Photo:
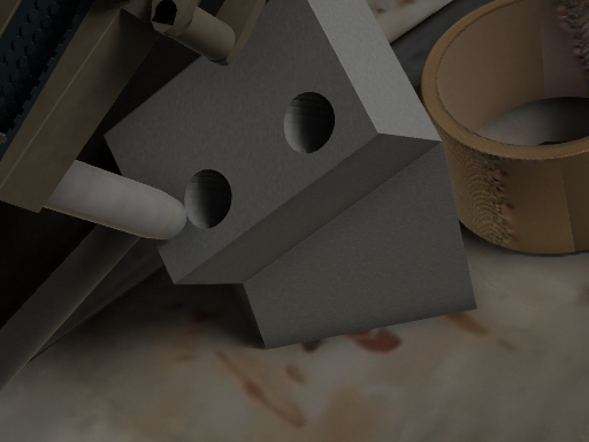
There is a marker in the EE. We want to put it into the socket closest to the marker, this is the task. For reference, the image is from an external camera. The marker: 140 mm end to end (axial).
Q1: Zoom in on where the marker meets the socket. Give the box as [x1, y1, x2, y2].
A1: [40, 60, 280, 300]
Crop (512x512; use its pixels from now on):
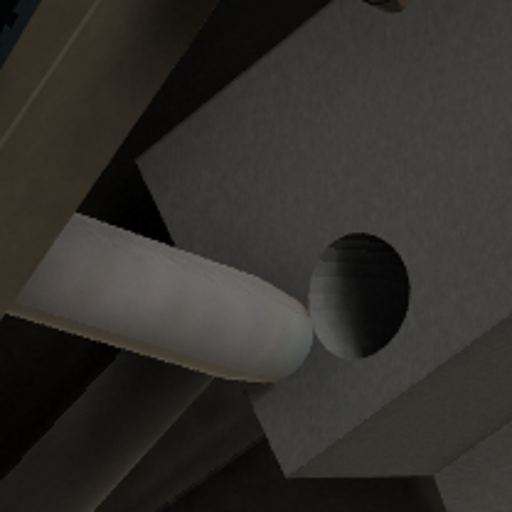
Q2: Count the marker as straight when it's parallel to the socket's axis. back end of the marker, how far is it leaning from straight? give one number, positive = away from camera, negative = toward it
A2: -6°
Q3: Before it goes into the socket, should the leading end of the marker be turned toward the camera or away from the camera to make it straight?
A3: toward
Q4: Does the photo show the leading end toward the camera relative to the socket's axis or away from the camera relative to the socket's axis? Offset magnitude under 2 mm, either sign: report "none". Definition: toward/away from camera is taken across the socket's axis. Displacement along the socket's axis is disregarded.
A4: Away
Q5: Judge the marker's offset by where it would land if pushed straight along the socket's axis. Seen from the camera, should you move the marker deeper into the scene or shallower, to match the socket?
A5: Shallower
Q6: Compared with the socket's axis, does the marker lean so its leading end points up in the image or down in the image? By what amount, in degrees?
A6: Down, 8°
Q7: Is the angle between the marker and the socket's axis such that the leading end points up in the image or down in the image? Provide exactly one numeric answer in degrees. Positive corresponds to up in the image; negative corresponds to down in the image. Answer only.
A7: -8
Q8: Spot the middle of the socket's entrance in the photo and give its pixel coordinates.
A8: (358, 297)
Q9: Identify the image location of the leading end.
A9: (278, 340)
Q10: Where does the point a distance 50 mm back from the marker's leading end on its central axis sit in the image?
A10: (86, 281)
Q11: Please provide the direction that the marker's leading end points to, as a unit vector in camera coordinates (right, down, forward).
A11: [0.45, 0.16, 0.88]
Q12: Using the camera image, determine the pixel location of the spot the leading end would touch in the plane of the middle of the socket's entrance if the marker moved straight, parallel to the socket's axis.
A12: (294, 341)
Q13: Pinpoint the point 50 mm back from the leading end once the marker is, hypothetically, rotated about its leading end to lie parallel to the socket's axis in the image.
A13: (52, 332)
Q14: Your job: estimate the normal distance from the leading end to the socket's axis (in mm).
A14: 13.0 mm
